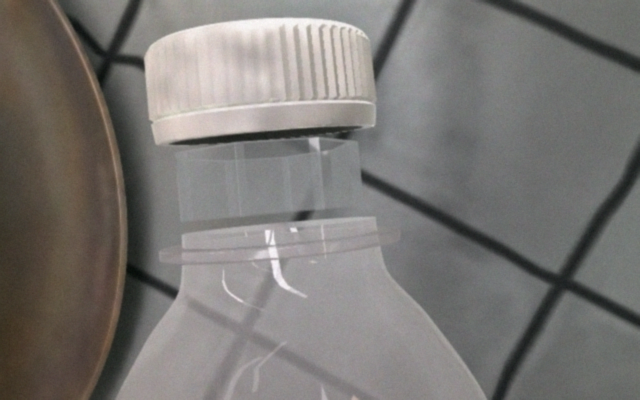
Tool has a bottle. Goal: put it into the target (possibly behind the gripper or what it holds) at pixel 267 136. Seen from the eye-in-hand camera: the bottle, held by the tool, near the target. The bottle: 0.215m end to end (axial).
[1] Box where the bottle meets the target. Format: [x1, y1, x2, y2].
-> [50, 10, 440, 400]
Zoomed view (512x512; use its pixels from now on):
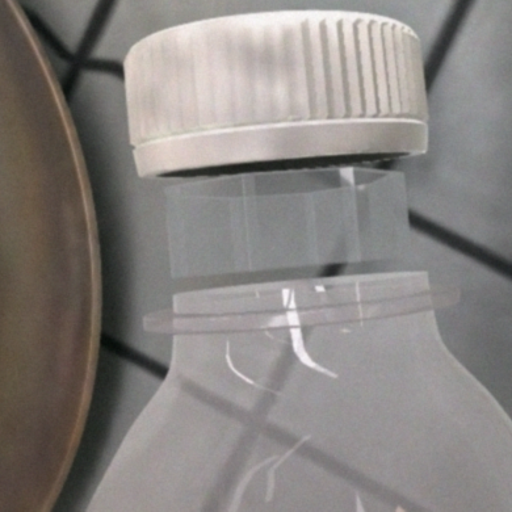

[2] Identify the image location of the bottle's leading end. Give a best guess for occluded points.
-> [282, 185]

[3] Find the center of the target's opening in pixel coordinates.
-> [285, 165]

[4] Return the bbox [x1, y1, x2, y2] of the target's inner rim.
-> [155, 152, 409, 177]

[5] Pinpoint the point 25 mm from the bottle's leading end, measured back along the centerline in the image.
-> [304, 433]

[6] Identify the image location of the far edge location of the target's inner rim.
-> [285, 170]

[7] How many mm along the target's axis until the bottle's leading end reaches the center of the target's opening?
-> 2.0 mm

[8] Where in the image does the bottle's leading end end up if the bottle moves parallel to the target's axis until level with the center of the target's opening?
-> [280, 165]

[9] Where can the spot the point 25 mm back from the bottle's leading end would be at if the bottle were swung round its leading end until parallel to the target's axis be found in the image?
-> [306, 427]

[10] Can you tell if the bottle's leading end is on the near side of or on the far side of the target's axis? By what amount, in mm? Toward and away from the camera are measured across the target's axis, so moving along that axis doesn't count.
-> Unclear from this view: somewhere between 12.0 mm to the near side and 1.0 mm to the far side. A closer look or another angle would help.

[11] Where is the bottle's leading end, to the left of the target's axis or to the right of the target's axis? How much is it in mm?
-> left, 0.5 mm

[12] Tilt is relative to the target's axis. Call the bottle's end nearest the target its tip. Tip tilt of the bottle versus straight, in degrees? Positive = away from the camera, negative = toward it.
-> +5°

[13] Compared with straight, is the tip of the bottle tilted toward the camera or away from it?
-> The tip is tilted 5° away from the camera.
